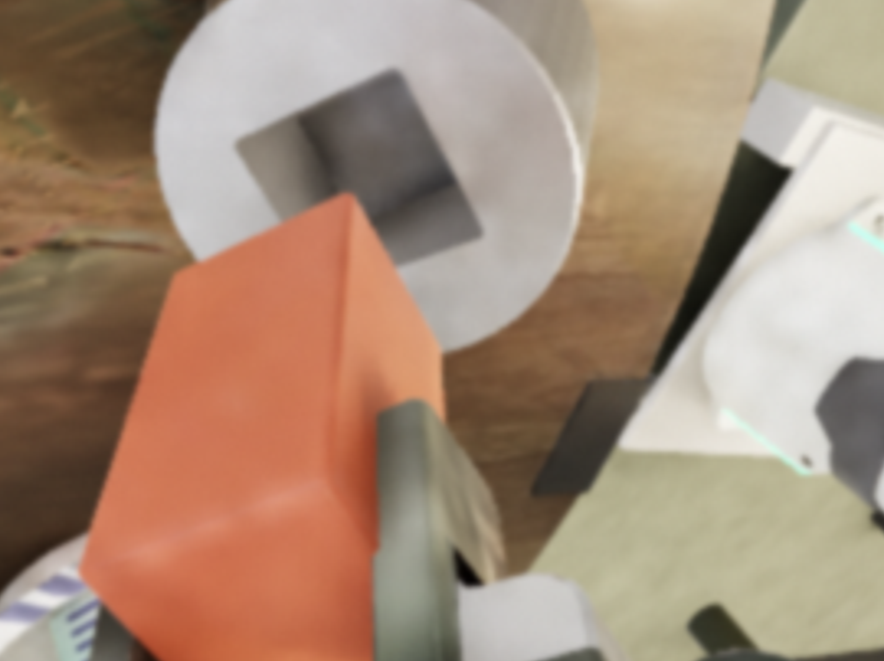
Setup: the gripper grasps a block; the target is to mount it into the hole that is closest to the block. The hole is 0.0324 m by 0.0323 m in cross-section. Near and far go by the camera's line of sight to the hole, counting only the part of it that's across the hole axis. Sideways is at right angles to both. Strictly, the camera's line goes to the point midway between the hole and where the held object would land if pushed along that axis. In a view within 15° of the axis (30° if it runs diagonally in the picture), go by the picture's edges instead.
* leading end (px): (309, 310)

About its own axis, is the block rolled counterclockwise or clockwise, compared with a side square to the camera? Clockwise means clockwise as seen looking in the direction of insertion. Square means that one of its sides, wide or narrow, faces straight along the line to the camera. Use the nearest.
counterclockwise
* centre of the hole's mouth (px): (358, 189)

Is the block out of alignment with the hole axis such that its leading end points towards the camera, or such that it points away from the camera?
away

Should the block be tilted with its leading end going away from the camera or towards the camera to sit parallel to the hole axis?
towards
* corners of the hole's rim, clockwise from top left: (230, 141), (397, 64), (486, 236), (325, 292)
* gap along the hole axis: 32 mm
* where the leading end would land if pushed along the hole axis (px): (359, 201)

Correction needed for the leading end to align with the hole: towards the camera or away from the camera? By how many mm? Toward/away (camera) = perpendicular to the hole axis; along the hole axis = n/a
2 mm towards

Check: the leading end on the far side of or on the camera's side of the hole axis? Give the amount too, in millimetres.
2 mm to the far side
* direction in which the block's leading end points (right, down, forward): [0.07, -0.62, 0.78]

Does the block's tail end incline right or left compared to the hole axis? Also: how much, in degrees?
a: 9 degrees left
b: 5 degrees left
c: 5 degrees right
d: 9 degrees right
d

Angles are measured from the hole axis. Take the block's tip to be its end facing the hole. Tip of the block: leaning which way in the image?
Left
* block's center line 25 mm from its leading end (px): (295, 416)

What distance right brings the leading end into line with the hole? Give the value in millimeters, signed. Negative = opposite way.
-1
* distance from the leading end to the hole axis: 2 mm
